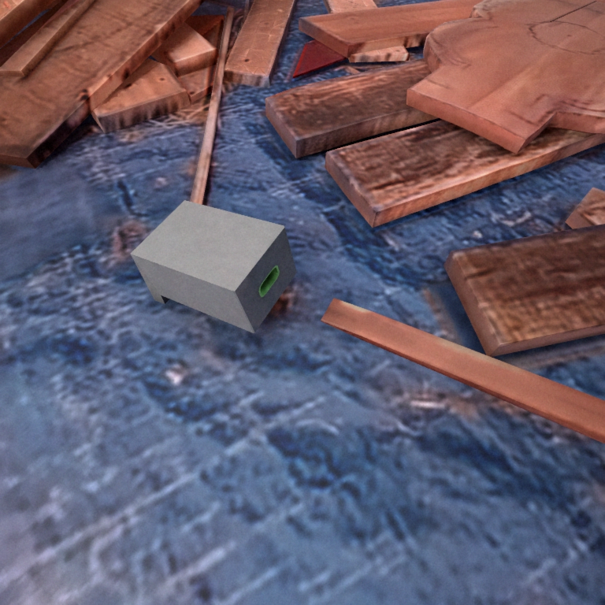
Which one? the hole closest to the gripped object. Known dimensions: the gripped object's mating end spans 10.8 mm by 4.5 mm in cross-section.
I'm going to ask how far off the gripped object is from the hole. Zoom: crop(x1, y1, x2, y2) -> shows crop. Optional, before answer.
crop(170, 210, 470, 510)
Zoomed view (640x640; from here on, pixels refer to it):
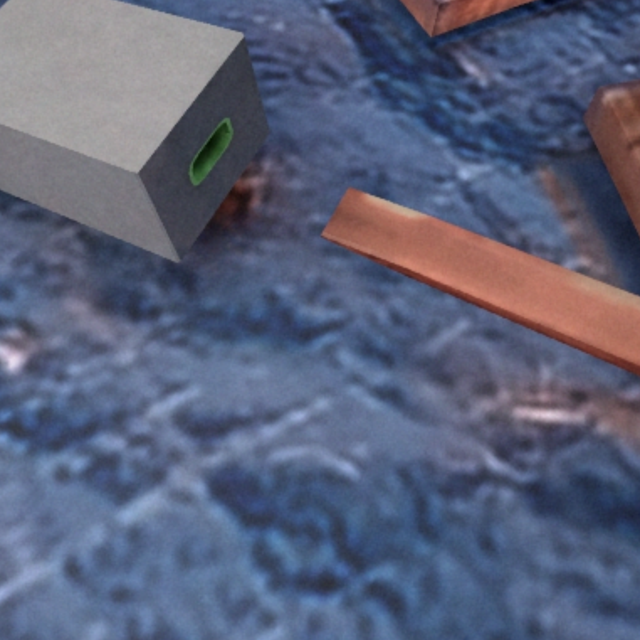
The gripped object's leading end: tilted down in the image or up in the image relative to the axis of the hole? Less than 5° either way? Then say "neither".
neither
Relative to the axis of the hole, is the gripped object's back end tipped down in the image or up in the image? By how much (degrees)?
4° down
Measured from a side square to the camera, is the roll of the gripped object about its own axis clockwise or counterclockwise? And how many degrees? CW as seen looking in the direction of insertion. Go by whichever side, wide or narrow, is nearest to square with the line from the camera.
32° clockwise
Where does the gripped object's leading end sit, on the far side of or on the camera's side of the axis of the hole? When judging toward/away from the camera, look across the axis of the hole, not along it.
camera's side
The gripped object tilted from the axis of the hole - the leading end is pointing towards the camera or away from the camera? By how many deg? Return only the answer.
7° towards
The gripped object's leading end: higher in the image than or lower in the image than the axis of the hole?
lower
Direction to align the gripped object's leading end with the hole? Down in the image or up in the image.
up
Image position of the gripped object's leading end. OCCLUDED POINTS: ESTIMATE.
[335, 211]
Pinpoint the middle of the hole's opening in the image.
[211, 151]
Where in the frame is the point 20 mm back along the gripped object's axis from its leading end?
[452, 260]
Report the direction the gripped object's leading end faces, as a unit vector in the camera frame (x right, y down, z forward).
[-0.88, -0.37, 0.29]
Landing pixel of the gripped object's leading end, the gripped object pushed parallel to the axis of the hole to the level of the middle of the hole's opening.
[200, 164]
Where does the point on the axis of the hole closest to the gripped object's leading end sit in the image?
[345, 196]
